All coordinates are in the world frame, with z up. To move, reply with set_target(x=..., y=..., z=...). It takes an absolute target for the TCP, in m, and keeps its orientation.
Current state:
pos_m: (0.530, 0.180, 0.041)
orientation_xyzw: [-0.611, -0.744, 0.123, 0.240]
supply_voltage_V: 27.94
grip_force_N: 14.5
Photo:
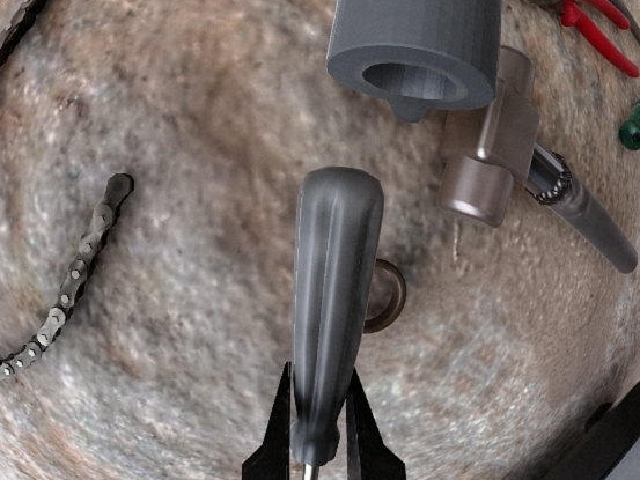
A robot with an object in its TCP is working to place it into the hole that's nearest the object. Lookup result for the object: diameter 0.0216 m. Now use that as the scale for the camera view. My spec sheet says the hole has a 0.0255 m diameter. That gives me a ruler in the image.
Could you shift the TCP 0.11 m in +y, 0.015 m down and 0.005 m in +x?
set_target(x=0.535, y=0.290, z=0.026)
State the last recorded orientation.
[-0.611, -0.744, 0.123, 0.240]
